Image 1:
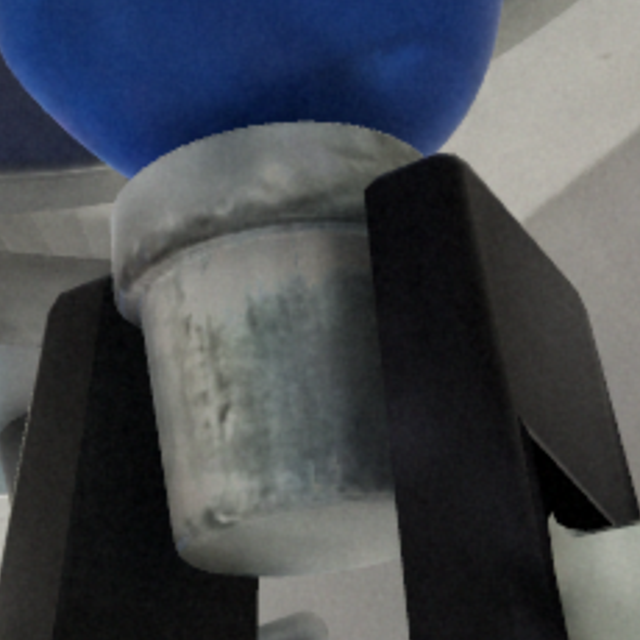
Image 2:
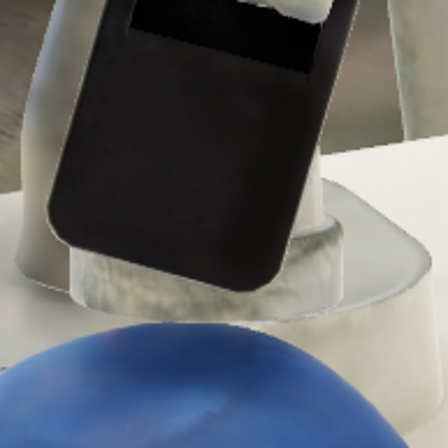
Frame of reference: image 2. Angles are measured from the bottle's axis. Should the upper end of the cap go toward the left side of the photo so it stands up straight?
Yes
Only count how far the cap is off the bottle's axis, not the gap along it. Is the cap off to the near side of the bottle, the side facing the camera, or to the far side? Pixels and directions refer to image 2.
far
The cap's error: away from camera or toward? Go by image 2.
Away from the camera.
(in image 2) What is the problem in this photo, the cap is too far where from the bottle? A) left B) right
B
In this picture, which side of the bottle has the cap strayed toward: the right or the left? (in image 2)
It has strayed toward the right.
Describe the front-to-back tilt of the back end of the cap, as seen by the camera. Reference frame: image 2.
Leaning away from the camera
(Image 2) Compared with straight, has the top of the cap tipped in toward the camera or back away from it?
It has tipped 9 degrees back away from the camera.
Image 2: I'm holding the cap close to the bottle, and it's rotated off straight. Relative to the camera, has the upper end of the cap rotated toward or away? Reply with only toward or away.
away
